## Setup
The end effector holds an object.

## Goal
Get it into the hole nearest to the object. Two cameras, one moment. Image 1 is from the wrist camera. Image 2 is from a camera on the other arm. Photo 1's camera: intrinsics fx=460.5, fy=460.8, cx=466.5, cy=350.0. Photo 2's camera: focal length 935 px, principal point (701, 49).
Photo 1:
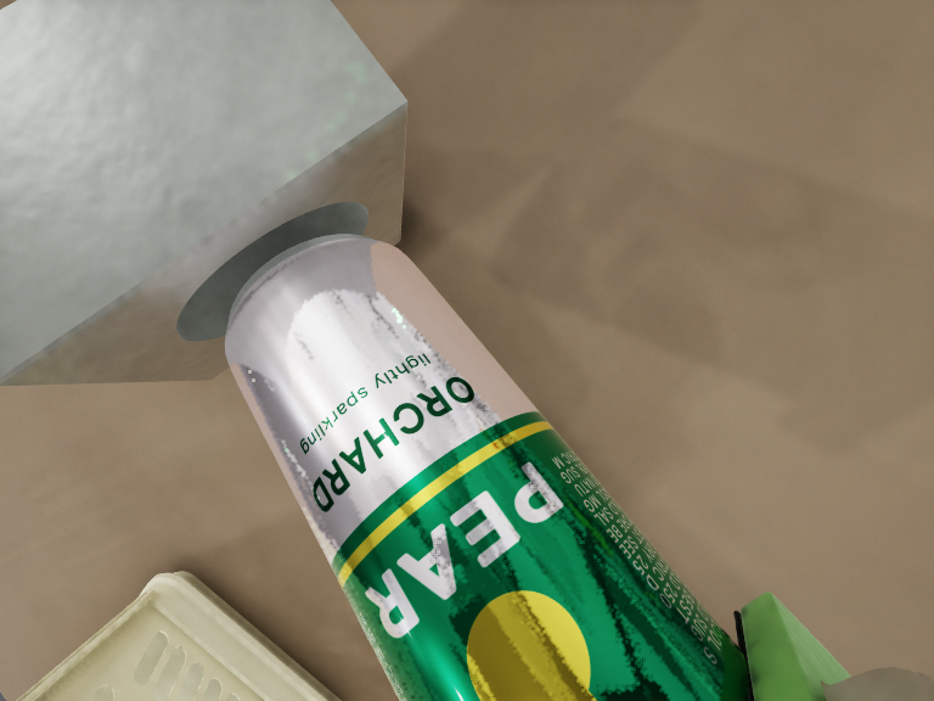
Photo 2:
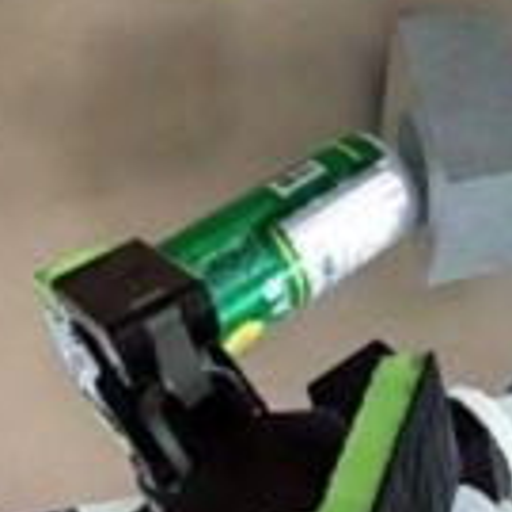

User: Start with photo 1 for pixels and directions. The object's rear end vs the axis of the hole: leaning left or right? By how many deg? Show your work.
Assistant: Leading end at (321, 306)
50 mm back along its center line: (422, 456)
If it were straight, that would be at (437, 450)
The difference has a component of 14.7 px left
At about 4.1 px/mm, that's 14.7 / 4.1 = 3.6 mm
Its rear end leans asin(3.6 / 50) = 4° that way, so its leading end points right
=> Left, 4°

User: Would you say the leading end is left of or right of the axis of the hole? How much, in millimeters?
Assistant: Right, 2.7 mm

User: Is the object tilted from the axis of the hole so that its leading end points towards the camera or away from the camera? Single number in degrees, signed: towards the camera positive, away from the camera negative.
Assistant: -27

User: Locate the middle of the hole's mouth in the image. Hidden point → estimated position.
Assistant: (282, 274)

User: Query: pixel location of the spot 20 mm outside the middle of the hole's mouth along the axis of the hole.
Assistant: (329, 333)

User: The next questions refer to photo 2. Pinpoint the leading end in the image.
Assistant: (383, 178)

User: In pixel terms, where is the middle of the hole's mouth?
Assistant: (412, 168)

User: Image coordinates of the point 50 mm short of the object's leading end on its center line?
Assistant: (289, 238)

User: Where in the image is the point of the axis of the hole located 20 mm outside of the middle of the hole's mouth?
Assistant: (368, 177)

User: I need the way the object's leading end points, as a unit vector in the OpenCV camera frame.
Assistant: [0.56, -0.41, 0.72]

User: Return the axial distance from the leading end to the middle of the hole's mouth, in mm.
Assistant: 12.9 mm

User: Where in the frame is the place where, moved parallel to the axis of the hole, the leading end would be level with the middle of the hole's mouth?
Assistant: (412, 172)

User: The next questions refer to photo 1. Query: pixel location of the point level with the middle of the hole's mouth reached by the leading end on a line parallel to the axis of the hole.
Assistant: (290, 268)
